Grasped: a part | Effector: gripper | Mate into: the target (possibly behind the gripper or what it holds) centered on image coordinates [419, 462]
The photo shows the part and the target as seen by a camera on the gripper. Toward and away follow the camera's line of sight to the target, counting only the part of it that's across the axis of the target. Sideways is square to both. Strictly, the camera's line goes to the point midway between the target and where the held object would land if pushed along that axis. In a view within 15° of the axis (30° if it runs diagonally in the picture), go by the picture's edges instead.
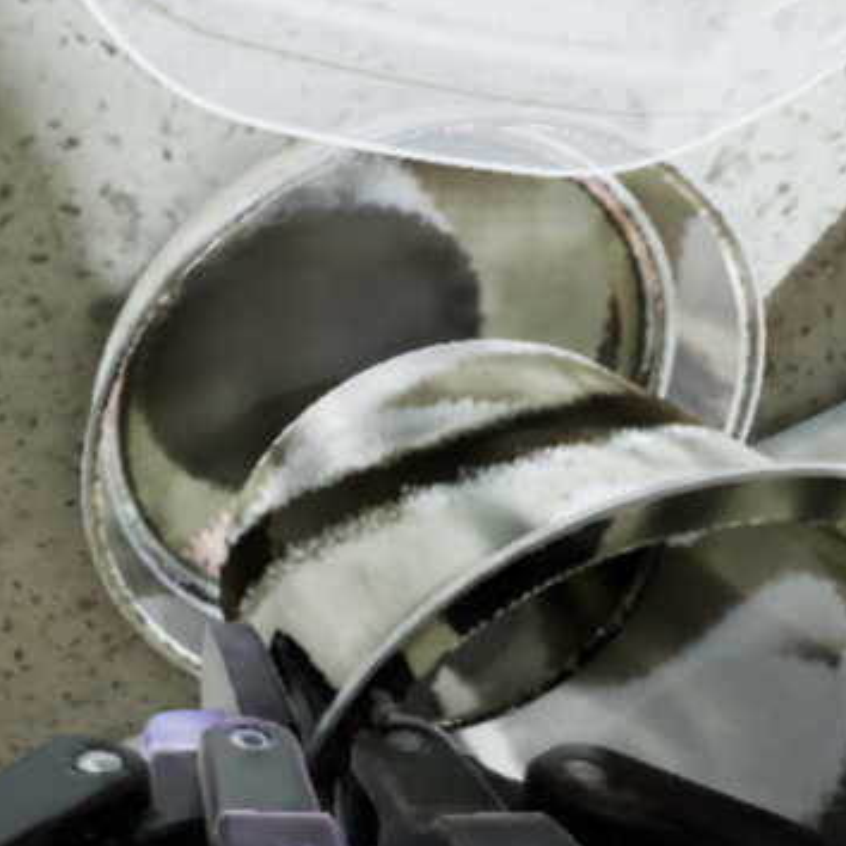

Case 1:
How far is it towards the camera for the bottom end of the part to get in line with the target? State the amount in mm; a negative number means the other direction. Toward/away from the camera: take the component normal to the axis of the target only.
10.1
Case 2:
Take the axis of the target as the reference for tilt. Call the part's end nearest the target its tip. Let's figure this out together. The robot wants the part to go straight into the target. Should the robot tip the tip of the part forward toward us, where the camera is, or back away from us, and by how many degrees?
Forward toward us, 7.8 degrees.
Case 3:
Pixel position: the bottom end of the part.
(440, 551)
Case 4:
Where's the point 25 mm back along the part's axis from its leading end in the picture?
(496, 620)
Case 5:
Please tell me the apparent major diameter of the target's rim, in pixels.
693
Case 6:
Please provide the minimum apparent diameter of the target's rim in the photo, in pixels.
519
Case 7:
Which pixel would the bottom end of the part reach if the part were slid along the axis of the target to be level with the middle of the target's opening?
(413, 511)
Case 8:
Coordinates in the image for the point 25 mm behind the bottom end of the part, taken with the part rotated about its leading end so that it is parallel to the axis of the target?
(499, 636)
